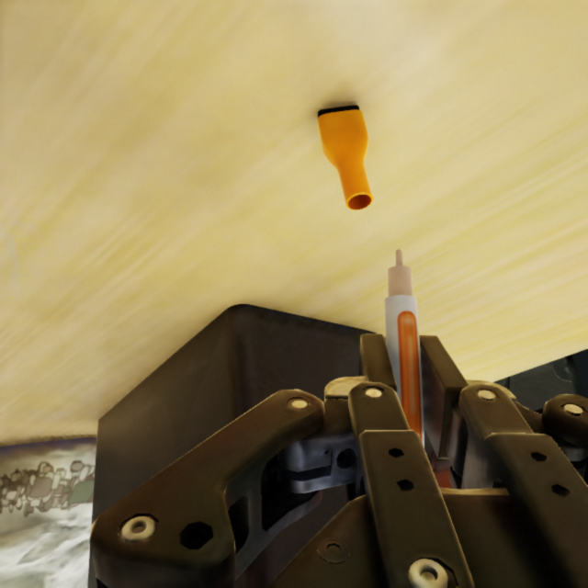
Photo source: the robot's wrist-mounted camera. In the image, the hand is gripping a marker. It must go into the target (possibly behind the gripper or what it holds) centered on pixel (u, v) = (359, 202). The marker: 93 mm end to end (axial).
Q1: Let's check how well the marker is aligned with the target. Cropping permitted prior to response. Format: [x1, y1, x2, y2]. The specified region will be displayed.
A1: [270, 100, 530, 360]
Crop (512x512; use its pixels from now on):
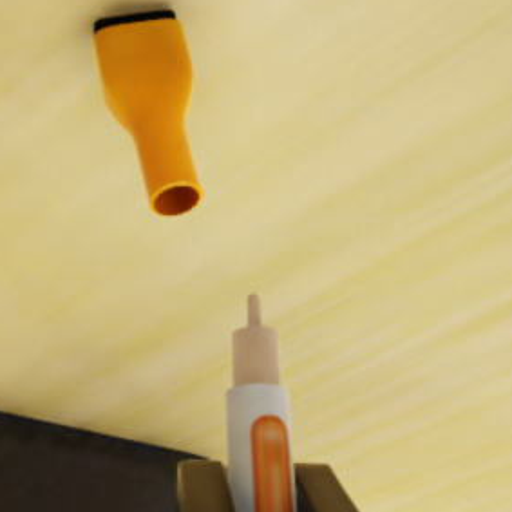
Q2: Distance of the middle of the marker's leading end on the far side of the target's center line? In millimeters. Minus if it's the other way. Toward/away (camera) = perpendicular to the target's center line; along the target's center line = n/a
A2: -8
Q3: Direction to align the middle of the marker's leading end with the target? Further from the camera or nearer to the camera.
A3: Further
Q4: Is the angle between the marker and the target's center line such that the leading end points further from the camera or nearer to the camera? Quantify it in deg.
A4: Nearer, 7.3°
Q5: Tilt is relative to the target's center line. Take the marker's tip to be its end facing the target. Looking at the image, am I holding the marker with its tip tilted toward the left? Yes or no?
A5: No
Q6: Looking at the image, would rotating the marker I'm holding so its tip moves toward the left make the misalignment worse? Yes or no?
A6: No
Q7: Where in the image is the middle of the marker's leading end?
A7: (253, 293)
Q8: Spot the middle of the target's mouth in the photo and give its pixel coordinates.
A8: (176, 200)
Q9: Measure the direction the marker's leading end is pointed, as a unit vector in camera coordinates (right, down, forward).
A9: [0.03, -0.95, 0.32]
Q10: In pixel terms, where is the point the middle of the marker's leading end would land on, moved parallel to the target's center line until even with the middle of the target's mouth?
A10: (216, 162)
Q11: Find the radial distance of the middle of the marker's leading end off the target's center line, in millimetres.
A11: 12 mm
